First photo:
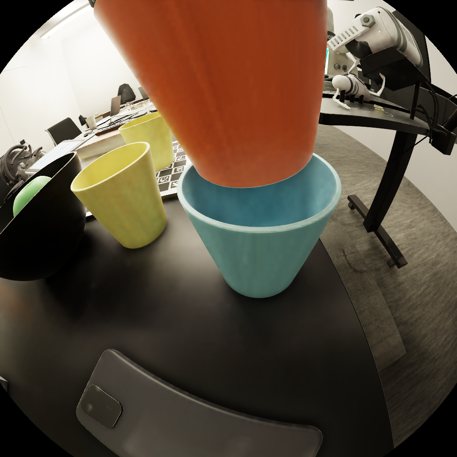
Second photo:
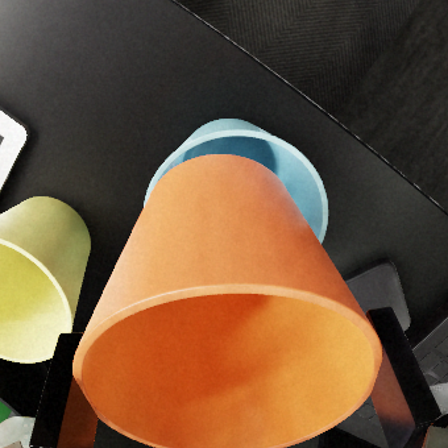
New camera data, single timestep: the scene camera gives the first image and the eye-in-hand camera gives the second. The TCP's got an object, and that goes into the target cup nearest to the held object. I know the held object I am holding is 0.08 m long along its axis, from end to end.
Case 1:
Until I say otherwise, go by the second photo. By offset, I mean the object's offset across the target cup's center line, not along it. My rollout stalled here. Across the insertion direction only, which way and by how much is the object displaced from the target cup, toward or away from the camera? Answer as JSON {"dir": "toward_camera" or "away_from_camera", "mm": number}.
{"dir": "toward_camera", "mm": 5}
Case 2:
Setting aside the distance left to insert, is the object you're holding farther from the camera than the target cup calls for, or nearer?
Nearer
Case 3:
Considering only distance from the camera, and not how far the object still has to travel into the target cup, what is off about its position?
It is too close to the camera
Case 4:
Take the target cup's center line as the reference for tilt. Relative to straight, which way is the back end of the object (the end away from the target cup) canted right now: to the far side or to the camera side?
Far side
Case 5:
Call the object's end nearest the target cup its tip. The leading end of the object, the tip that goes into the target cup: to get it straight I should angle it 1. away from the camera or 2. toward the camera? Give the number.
1
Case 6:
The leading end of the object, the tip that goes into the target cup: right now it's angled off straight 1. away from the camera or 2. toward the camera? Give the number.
2
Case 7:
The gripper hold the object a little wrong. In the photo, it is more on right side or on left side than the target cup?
Left side
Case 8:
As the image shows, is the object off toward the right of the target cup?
No
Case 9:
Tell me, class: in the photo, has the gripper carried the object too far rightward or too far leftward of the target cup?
It has carried it too far leftward.
